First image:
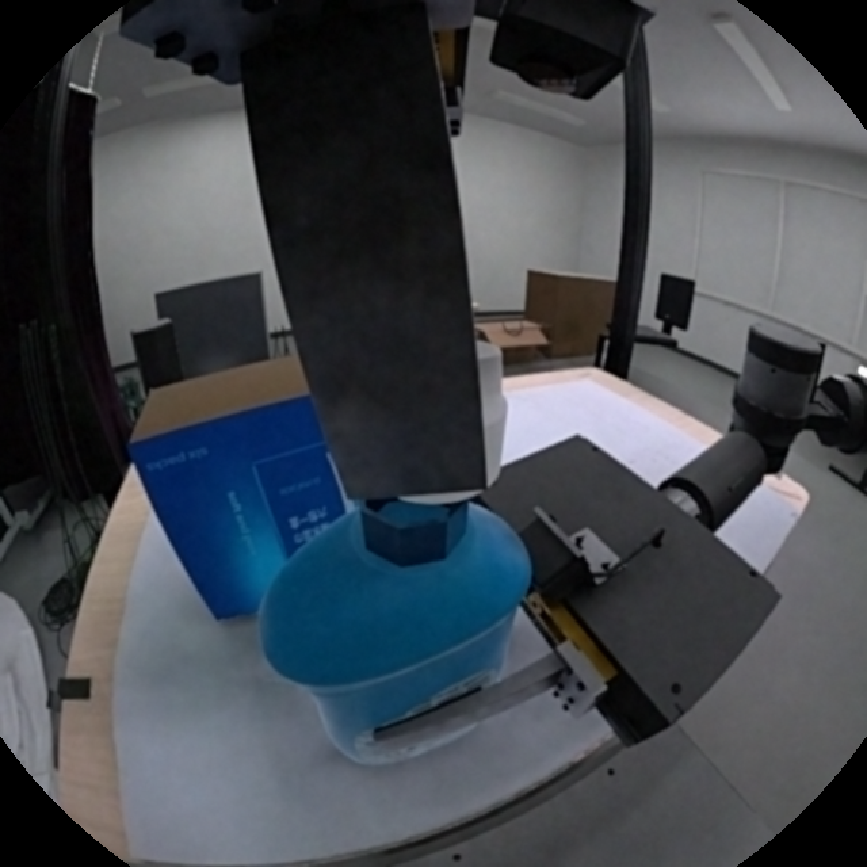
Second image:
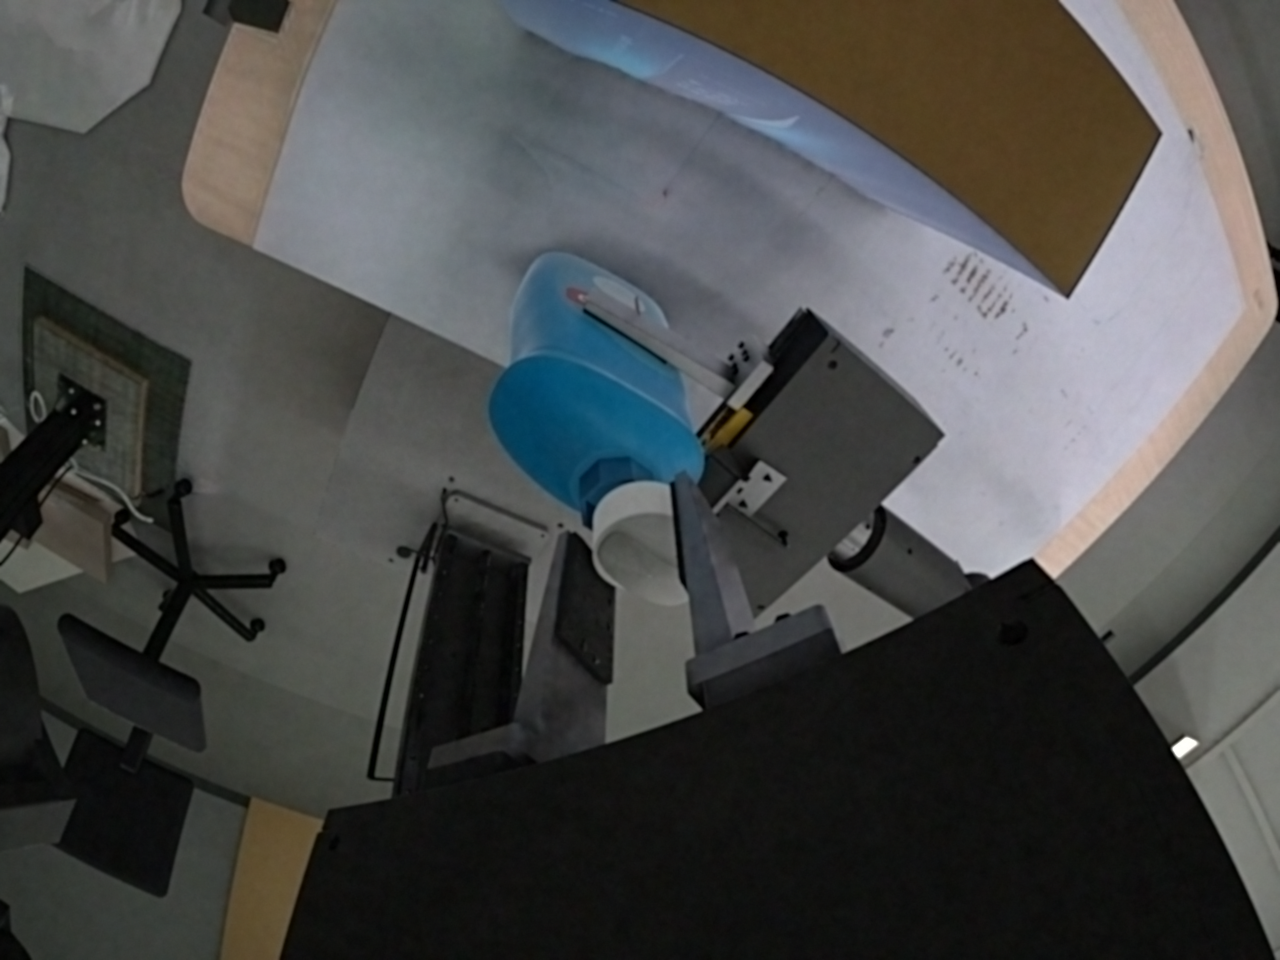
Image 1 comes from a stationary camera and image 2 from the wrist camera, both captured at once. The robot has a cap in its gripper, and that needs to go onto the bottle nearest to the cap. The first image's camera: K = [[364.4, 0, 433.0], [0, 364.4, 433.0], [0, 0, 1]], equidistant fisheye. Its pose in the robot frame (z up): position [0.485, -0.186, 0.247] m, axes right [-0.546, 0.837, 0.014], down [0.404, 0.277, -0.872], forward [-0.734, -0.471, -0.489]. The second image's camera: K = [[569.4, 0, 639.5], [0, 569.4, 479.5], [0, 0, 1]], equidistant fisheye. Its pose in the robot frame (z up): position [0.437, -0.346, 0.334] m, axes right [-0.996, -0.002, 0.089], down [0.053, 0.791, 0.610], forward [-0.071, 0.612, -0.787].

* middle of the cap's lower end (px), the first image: (433, 460)
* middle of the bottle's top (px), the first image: (411, 488)
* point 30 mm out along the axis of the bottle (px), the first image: (409, 362)
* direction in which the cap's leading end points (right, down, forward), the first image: [0.01, 0.87, 0.49]
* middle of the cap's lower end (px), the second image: (642, 521)
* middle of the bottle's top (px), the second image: (618, 510)
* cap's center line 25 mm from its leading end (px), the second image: (649, 577)
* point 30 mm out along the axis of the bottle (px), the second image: (625, 579)
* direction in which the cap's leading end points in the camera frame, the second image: [-0.08, -0.60, 0.80]
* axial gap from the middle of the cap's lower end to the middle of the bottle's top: 4 mm
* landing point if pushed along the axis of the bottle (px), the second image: (641, 512)
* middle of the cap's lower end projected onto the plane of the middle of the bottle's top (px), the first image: (433, 474)
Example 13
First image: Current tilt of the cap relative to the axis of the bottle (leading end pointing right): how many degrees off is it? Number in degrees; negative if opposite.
1
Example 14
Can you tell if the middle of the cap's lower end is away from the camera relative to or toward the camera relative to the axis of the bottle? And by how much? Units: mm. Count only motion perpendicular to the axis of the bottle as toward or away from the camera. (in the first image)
away, 5 mm
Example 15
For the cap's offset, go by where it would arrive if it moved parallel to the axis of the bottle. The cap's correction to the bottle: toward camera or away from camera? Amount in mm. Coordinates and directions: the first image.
Toward camera, 5 mm.
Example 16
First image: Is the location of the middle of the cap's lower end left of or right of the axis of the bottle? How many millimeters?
right, 5 mm
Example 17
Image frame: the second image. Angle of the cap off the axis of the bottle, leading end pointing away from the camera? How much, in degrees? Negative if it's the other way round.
1
